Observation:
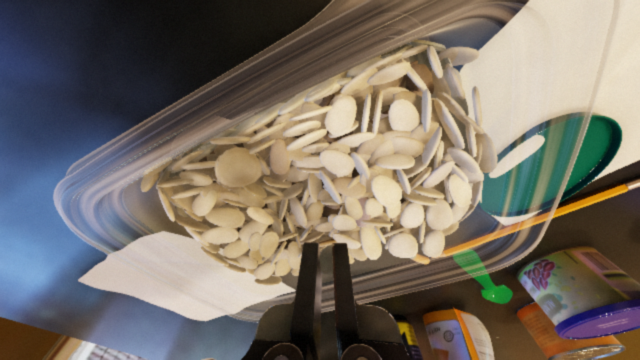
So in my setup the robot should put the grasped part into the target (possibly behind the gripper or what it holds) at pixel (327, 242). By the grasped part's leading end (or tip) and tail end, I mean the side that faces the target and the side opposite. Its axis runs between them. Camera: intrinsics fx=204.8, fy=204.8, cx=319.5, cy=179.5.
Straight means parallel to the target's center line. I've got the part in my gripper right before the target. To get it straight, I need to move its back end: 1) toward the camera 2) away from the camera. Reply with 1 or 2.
2
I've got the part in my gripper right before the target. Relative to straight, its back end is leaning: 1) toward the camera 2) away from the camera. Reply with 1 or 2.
1
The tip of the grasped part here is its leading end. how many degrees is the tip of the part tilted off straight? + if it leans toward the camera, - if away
-7°
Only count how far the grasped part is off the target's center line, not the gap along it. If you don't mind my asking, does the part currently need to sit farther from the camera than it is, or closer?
closer
